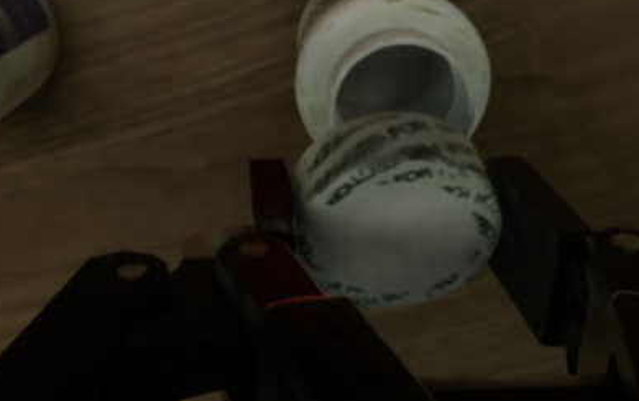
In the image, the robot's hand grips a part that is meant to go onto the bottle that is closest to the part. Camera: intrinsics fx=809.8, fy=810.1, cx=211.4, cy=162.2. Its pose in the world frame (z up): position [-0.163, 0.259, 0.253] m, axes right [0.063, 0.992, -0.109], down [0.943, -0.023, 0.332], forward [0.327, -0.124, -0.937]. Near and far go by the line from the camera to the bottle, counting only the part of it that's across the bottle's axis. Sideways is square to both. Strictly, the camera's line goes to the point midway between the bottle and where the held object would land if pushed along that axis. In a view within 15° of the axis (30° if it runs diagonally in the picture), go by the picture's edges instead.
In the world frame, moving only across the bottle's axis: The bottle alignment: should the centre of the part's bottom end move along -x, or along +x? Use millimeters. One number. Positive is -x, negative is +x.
11.7
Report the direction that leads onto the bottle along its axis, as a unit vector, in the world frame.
[0.00, 0.00, -1.00]
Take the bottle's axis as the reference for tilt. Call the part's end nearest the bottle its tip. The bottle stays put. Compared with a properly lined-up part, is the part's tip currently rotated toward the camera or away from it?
The tip is rotated 20° toward the camera.
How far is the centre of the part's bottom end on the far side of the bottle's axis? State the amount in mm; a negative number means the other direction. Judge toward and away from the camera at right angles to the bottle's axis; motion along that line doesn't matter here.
9.9
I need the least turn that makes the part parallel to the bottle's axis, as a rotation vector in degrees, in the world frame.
[5, -20, 0]
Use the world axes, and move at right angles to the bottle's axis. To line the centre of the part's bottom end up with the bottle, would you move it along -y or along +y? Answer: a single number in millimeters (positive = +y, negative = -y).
4.8
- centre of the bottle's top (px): [400, 110]
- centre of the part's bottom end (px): [383, 183]
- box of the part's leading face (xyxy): [289, 106, 479, 250]
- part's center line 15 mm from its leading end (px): [396, 234]
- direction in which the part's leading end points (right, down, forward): [0.00, -0.63, 0.78]
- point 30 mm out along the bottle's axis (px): [419, 155]
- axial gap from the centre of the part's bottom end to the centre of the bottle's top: 13.0 mm
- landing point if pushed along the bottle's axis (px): [377, 162]
